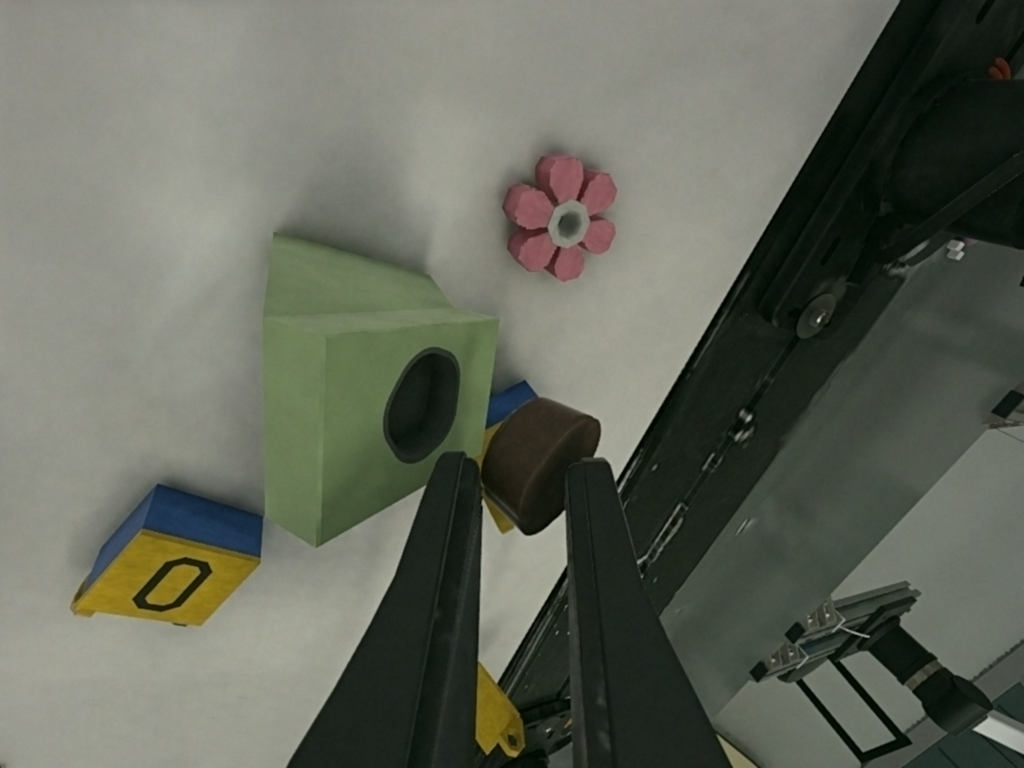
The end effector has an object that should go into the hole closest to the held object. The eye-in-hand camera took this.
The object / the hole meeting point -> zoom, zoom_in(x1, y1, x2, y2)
zoom_in(290, 220, 670, 600)
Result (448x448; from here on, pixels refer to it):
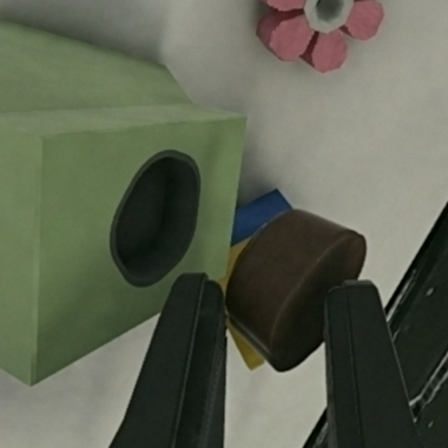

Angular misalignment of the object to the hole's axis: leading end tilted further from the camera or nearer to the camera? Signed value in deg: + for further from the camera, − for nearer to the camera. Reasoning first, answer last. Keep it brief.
Leading end at [255, 258]
10 mm back along its center line: [295, 285]
If it were straight, that would be at [302, 275]
The difference has a component of 1.4 px nearer to the camera
At about 1.79 px/mm, that's 1.4 / 1.79 = 0.8 mm
Its tail end leans asin(0.8 / 10) = 5° that way, so its leading end points further from the camera
Final answer: +5

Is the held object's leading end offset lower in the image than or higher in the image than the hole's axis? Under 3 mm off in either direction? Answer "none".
none

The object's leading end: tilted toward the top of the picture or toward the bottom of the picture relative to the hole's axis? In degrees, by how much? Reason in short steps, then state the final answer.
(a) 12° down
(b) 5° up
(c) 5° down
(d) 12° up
Leading end at [255, 258]
10 mm back along its center line: [295, 285]
If it were straight, that would be at [302, 275]
The difference has a component of 11.3 px toward the bottom of the picture
At about 5.5 px/mm, that's 11.3 / 5.5 = 2.1 mm
Its tail end leans asin(2.1 / 10) = 12° that way, so its leading end points toward the top of the picture
Final answer: d

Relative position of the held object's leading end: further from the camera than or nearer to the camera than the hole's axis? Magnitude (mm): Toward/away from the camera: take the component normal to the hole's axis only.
4.1 mm nearer

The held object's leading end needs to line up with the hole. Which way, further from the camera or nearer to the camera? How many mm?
4.1 mm further

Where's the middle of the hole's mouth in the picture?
[161, 219]

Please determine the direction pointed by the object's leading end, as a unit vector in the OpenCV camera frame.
[-0.74, -0.42, 0.52]

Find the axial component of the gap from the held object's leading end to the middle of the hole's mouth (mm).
26.7

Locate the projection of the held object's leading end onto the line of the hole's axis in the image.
[265, 256]

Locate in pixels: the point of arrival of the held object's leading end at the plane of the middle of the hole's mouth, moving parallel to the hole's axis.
[148, 220]
